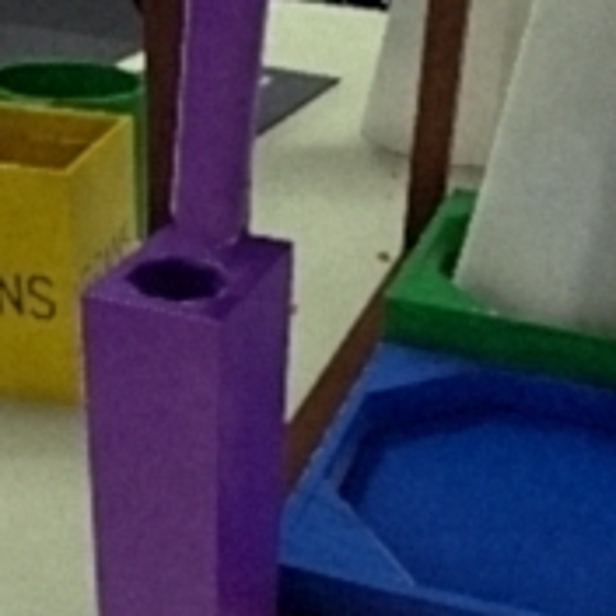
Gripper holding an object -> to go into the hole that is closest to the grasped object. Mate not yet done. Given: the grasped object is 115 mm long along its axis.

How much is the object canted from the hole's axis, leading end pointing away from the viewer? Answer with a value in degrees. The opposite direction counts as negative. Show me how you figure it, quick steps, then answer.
Leading end at (207, 237)
20 mm back along its center line: (220, 89)
If it were straight, that would be at (208, 85)
The difference has a component of 2.7 px toward the viewer
At about 2.14 px/mm, that's 2.7 / 2.14 = 1.3 mm
Its top leans asin(1.3 / 20) = 4° that way, so its leading end points away from the viewer
=> 4

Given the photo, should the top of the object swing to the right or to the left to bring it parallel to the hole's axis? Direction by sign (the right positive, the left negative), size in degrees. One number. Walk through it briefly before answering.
Leading end at (207, 237)
20 mm back along its center line: (220, 89)
If it were straight, that would be at (208, 85)
The difference has a component of 11.8 px to the right
At about 8.32 px/mm, that's 11.8 / 8.32 = 1.4 mm
Its top leans asin(1.4 / 20) = 4° that way, so its leading end points to the left
=> -4
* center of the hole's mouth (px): (179, 277)
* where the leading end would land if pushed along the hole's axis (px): (206, 287)
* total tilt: 5°
